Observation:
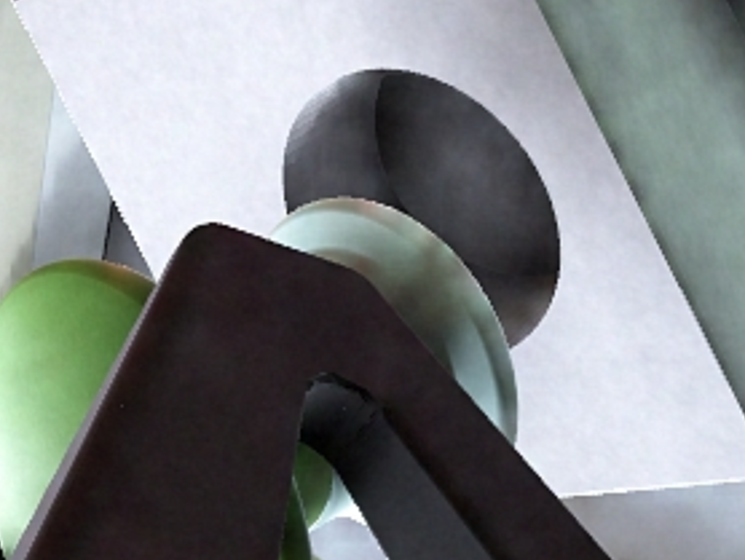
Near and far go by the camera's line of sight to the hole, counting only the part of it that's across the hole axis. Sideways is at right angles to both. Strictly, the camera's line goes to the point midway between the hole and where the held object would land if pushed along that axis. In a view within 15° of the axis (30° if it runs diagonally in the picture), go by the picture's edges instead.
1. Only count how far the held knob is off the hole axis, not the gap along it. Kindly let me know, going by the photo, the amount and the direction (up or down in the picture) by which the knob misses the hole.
Down, 8 mm
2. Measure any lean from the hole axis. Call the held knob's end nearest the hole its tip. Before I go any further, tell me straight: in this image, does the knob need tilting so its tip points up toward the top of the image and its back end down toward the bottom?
Yes
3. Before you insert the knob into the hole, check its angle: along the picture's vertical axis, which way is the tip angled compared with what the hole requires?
Down
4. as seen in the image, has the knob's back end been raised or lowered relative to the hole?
it's been raised.
